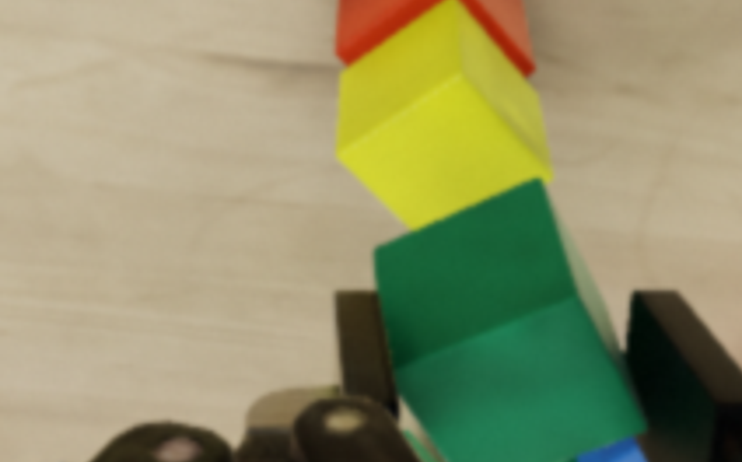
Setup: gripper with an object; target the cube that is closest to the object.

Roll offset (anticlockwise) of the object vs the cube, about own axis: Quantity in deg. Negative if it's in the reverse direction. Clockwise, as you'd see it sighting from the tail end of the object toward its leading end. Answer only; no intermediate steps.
-12
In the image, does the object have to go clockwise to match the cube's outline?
No.
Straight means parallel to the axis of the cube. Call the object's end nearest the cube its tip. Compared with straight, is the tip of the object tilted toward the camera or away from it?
The tip is tilted 3° away from the camera.
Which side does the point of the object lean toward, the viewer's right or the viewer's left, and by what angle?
The viewer's left, 4°
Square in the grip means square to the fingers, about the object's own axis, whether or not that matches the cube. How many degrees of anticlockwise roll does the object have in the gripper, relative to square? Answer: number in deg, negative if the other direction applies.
29
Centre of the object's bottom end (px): [490, 274]
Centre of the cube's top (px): [445, 168]
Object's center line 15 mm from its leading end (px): [504, 337]
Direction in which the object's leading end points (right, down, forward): [-0.02, -0.60, 0.80]
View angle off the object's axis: 40°
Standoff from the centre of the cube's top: 29.6 mm
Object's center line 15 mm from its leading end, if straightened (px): [497, 341]
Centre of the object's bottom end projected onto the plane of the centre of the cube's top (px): [479, 166]
